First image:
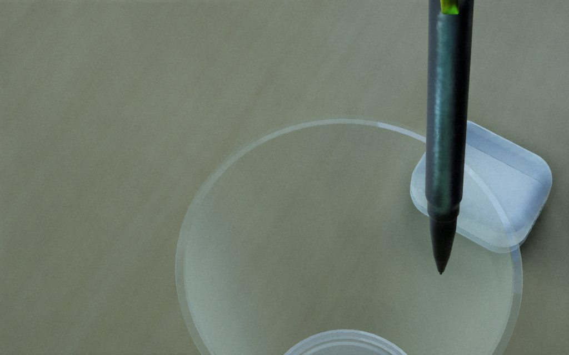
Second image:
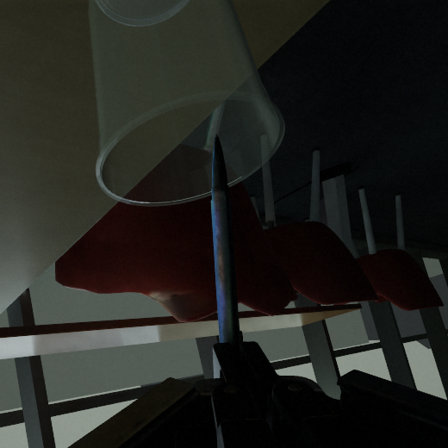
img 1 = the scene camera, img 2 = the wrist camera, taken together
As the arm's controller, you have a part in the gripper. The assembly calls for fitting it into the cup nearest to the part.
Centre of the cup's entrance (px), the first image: (347, 258)
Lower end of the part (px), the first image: (440, 273)
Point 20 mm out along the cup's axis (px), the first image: (348, 219)
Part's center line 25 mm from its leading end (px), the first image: (442, 211)
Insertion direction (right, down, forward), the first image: [0.03, 0.55, 0.84]
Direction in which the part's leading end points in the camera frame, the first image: [0.10, 0.67, 0.73]
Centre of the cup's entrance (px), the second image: (189, 161)
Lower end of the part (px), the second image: (216, 134)
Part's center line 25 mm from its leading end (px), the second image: (219, 187)
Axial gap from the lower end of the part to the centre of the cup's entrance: 2.4 mm
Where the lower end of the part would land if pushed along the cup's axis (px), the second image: (215, 129)
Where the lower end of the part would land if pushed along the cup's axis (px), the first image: (440, 277)

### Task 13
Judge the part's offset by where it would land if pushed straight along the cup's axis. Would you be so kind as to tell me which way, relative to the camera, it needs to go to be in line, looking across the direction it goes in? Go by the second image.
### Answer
Away from the camera

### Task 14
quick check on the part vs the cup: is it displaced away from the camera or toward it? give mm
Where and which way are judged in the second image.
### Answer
toward the camera, 19.5 mm

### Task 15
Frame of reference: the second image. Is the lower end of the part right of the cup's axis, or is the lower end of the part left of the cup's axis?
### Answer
Right

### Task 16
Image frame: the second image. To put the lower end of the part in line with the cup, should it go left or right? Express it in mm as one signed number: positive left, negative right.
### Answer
15.5

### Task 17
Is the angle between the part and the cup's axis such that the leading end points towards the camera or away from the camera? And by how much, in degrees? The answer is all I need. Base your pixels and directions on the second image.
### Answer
0°

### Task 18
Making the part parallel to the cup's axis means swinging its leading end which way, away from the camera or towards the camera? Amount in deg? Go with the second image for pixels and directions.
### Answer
0°

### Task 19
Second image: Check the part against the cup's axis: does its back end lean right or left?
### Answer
Left

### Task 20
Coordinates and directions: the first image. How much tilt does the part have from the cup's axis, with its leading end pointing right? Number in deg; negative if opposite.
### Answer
5
